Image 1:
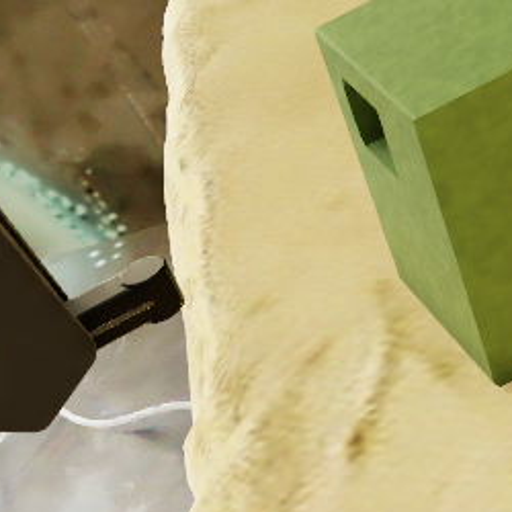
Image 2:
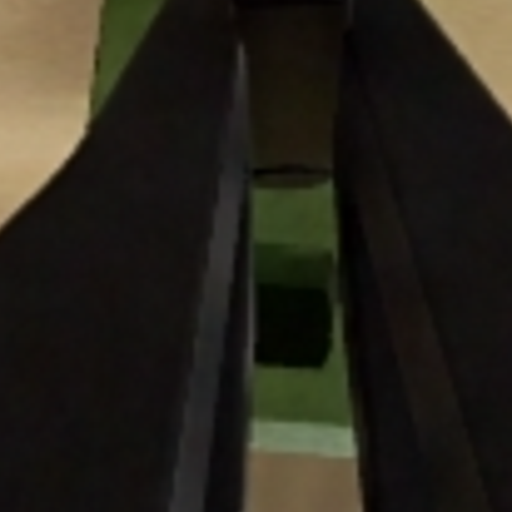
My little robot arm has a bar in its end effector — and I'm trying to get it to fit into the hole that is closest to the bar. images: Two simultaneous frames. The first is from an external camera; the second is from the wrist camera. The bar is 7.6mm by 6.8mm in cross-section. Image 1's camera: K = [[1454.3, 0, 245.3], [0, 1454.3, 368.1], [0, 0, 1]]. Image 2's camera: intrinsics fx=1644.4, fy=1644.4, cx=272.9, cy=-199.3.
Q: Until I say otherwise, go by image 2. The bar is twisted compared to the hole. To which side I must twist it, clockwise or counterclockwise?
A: Clockwise
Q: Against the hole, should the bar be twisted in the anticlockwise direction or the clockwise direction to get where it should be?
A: clockwise
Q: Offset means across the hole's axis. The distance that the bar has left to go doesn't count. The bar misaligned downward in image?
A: No
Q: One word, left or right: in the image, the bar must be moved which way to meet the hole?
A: left
